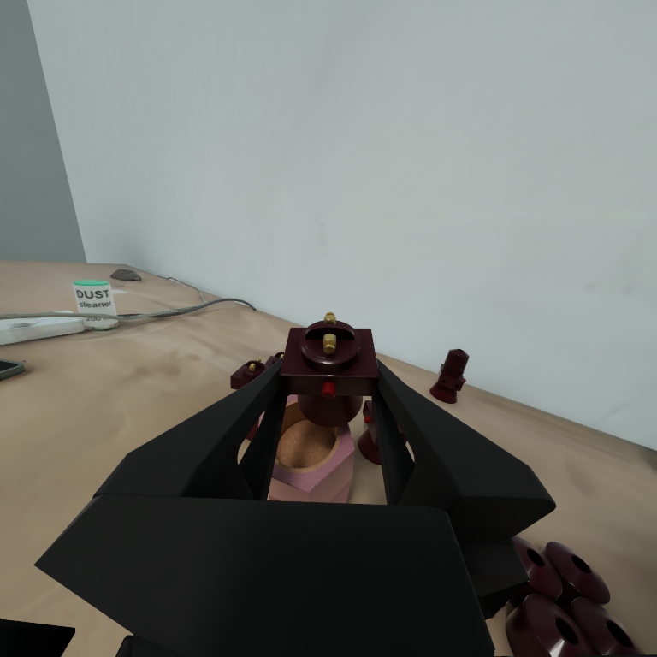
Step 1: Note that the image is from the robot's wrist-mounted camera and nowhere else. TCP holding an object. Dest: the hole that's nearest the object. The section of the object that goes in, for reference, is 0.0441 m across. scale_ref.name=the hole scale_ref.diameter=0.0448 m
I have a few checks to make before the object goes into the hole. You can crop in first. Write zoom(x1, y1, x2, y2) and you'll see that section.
zoom(190, 270, 430, 510)
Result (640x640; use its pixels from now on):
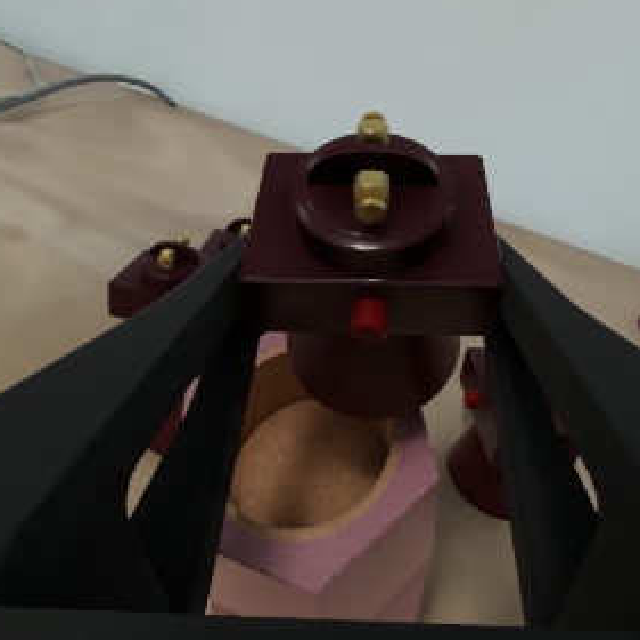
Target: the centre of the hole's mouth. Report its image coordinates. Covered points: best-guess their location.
(302, 426)
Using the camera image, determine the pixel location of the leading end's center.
(373, 331)
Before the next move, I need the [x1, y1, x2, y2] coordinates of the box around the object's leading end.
[286, 259, 460, 421]
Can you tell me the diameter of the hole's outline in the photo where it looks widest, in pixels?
192
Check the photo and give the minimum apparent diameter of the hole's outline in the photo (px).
170
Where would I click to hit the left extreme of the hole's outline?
(210, 441)
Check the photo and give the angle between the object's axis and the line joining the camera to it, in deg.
29
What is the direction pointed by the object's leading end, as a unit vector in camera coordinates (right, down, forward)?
[0.01, 0.72, 0.69]
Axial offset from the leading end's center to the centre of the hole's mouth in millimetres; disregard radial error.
15.7 mm
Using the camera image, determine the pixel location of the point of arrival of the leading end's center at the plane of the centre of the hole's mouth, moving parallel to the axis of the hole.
(374, 367)
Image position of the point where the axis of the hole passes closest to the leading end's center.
(295, 391)
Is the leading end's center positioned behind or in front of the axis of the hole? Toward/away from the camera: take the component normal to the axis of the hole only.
behind
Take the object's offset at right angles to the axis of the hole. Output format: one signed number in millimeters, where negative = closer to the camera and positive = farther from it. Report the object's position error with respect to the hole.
13.1
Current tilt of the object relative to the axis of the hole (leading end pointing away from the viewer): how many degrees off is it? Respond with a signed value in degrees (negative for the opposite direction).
8
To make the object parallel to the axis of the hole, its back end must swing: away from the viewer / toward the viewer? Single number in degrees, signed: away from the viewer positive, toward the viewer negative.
8
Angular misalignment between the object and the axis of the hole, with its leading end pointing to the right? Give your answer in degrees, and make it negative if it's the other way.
0
